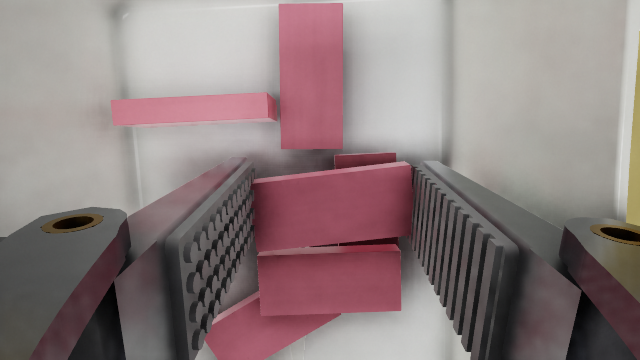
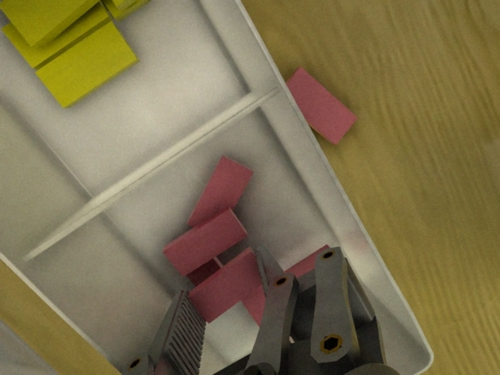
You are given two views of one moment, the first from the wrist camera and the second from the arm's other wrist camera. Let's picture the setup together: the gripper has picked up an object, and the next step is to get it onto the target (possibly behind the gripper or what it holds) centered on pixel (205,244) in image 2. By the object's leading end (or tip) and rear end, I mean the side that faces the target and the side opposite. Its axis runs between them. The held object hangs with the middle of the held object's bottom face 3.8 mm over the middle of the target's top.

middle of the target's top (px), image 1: (329, 283)
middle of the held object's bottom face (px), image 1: (331, 203)
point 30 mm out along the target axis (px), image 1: (332, 335)
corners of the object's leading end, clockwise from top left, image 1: (250, 179), (404, 161), (410, 226), (261, 243)
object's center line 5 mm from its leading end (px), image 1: (331, 207)
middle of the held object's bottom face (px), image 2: (229, 281)
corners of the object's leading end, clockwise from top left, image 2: (187, 292), (249, 246), (270, 271), (209, 316)
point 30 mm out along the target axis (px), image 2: (204, 271)
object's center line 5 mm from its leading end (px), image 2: (229, 286)
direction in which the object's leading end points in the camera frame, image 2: [-0.09, -0.19, 0.98]
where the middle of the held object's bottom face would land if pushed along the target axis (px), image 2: (228, 278)
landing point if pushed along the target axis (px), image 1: (330, 201)

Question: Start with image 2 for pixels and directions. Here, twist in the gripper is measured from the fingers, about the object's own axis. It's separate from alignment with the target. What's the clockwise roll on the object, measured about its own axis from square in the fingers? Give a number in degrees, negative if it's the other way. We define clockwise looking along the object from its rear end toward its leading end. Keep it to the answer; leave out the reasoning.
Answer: -8

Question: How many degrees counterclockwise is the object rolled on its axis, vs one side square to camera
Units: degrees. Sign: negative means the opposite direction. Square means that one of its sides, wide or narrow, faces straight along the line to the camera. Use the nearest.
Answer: +35

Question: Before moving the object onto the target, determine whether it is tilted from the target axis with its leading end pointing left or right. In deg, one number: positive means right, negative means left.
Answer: +2

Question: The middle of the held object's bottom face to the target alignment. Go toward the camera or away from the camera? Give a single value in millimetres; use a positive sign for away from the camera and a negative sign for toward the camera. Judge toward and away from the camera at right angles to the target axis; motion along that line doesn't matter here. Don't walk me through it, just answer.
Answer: -24

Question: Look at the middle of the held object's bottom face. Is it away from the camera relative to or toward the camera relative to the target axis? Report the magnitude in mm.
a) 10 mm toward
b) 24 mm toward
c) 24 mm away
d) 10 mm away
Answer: c

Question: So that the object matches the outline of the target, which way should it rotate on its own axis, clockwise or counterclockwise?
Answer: clockwise

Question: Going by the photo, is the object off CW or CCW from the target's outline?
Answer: It's off 5° CCW.

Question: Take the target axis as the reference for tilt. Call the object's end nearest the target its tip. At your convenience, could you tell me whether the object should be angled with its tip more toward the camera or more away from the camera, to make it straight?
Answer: Toward

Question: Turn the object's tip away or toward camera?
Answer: toward

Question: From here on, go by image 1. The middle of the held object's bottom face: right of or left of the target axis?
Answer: right

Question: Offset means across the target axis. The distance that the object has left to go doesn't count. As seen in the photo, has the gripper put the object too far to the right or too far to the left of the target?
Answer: It has put it too far to the right.
